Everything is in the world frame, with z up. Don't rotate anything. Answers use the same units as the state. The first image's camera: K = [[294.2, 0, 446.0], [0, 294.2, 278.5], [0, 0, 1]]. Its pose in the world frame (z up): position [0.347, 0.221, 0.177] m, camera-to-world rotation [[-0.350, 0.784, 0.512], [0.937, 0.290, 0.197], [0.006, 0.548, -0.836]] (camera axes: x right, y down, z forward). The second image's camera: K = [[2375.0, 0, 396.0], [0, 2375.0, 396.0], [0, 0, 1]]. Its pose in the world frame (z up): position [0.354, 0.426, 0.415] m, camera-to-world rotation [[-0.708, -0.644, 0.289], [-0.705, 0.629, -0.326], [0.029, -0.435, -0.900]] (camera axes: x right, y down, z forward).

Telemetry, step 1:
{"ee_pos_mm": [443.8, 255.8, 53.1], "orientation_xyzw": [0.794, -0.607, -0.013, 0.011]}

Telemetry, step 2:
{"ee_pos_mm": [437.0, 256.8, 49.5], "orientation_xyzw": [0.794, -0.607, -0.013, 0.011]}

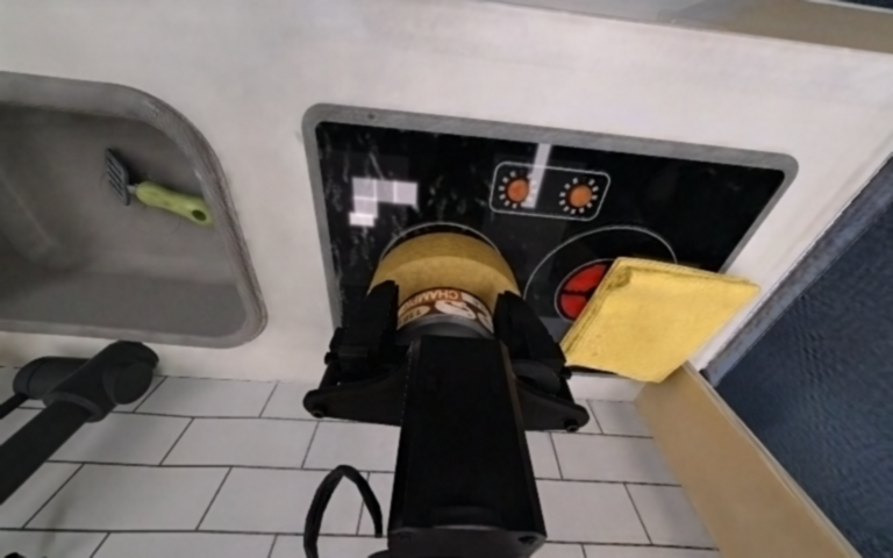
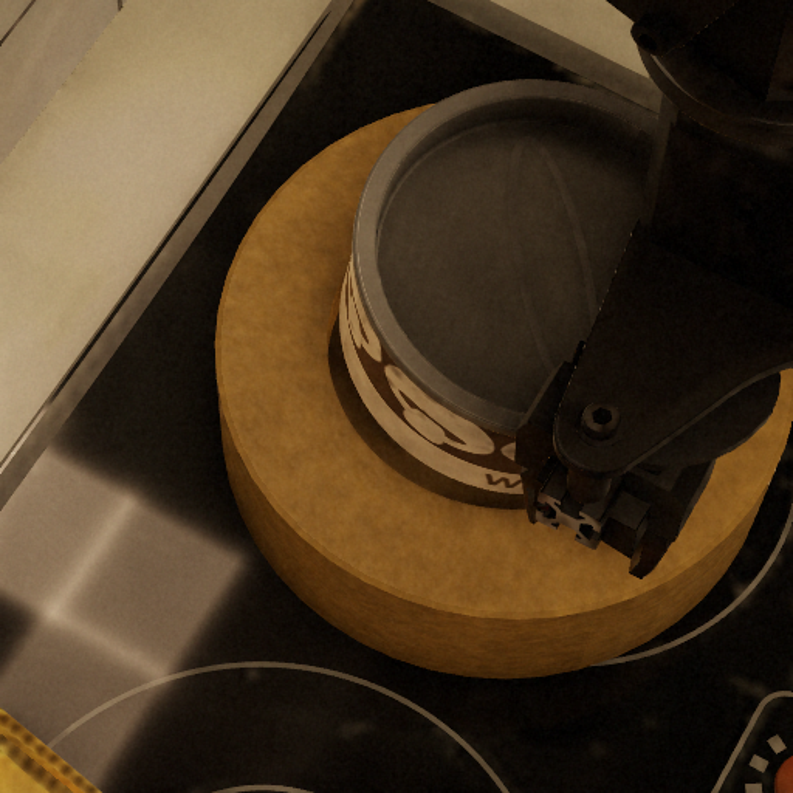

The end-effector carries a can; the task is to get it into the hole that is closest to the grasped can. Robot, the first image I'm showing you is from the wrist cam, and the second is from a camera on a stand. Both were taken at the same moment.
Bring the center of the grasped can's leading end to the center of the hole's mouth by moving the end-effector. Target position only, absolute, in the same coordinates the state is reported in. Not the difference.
[437.6, 257.7, 43.7]
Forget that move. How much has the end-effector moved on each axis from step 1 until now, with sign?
[-6.8, 1.0, -3.6]
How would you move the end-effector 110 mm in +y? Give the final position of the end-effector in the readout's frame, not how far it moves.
[437.0, 366.8, 49.5]
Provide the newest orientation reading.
[0.794, -0.607, -0.013, 0.011]
